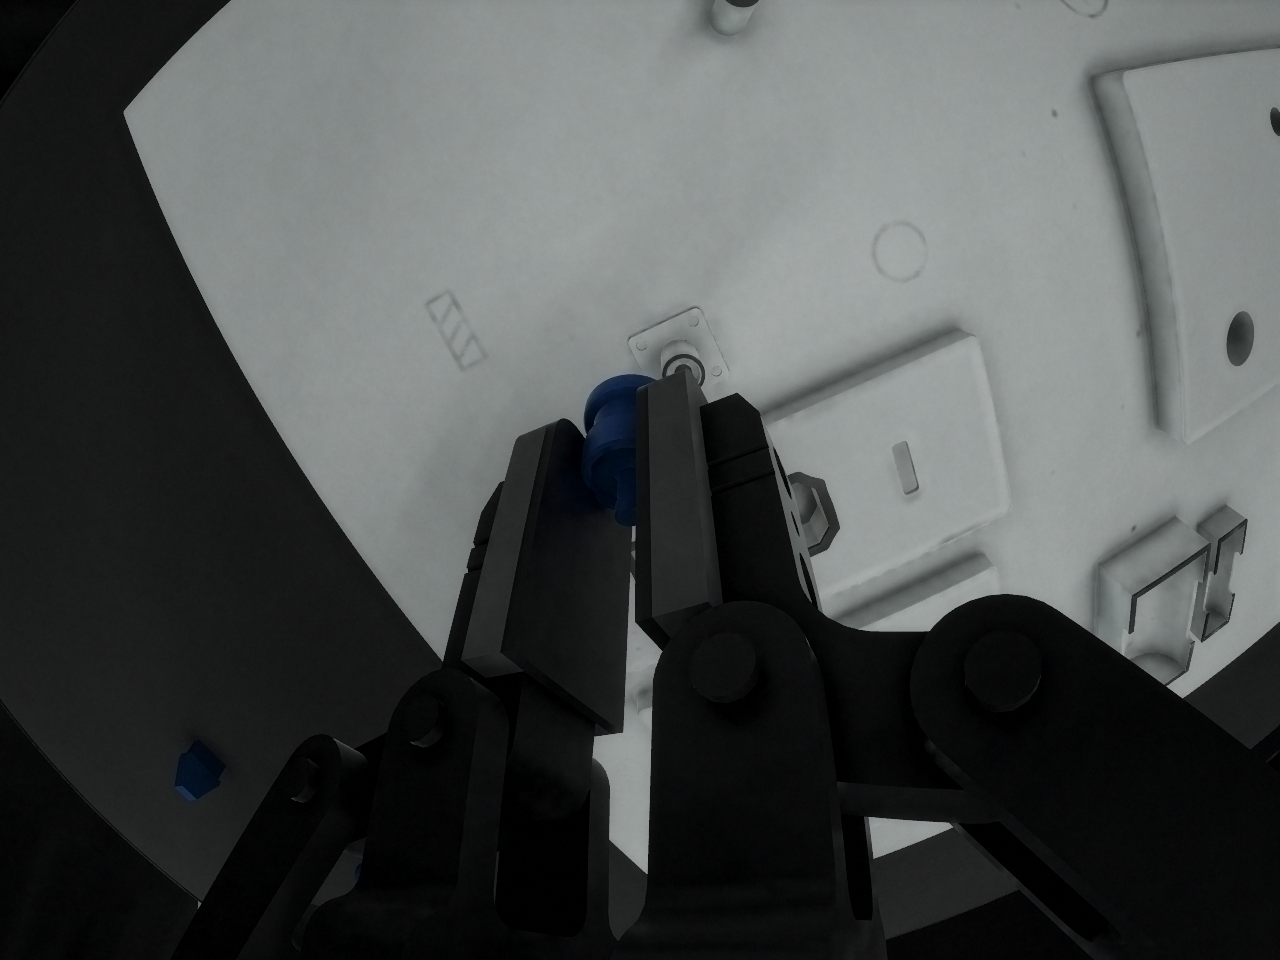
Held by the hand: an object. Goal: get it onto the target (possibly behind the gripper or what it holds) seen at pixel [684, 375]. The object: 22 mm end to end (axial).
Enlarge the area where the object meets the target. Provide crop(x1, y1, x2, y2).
crop(500, 310, 750, 560)
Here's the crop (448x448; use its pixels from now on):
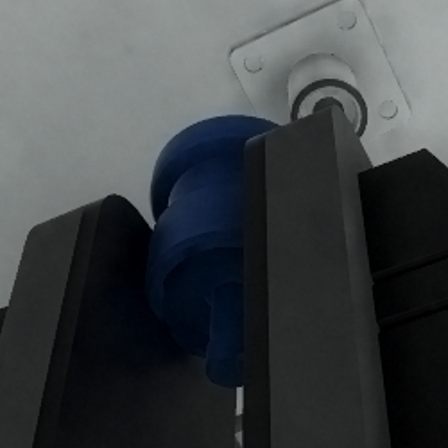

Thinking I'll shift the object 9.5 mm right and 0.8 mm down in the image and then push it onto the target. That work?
No. Swing the object's back end 18 degrees up in the image, pivoting on its leading end. Then make that move, and guide it straight on.
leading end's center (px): [237, 183]
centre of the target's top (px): [329, 117]
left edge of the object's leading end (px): [152, 182]
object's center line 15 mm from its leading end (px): [231, 302]
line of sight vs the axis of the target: 15 degrees
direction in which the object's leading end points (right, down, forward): [0.02, -0.68, 0.74]
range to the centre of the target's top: 11.6 cm

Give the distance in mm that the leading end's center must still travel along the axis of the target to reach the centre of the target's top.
Hard to tell from nearly end-on: about 23 to 36 mm. A side view would settle it.
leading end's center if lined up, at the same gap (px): [349, 192]
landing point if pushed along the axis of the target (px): [241, 109]
